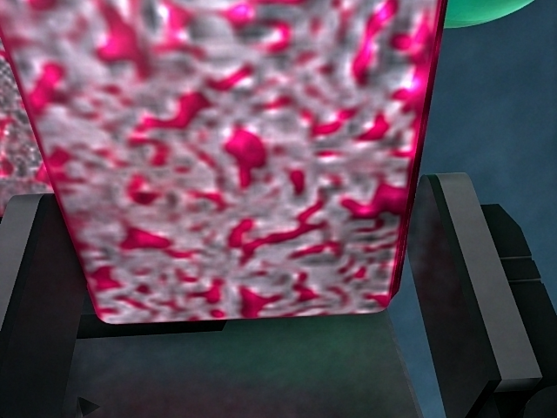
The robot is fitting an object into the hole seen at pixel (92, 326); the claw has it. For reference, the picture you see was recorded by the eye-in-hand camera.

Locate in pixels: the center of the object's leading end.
[252, 313]

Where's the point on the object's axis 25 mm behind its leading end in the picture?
[245, 223]

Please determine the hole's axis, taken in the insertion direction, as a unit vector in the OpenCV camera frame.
[-0.13, 0.70, 0.70]

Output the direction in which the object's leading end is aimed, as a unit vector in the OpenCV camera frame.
[0.02, 0.76, 0.64]

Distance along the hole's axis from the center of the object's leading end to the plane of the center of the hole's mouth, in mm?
13.1 mm

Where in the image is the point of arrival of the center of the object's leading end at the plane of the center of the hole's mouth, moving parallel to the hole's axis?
[247, 346]

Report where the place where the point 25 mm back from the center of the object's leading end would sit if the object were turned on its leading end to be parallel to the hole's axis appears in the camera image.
[267, 233]

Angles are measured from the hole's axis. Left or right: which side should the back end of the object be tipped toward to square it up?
Right

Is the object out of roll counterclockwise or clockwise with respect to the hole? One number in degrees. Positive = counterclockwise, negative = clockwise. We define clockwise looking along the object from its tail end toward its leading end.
-6

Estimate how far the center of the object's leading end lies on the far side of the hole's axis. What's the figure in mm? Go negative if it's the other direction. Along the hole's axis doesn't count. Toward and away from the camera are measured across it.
-7.3

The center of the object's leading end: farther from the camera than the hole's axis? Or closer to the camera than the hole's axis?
closer

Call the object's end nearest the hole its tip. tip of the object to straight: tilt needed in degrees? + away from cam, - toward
+6°

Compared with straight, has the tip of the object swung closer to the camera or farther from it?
closer

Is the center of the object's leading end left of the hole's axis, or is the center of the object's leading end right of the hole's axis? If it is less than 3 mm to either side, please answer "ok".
right

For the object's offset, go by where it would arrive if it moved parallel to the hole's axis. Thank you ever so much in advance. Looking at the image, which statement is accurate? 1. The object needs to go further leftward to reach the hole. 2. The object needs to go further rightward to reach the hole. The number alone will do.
1
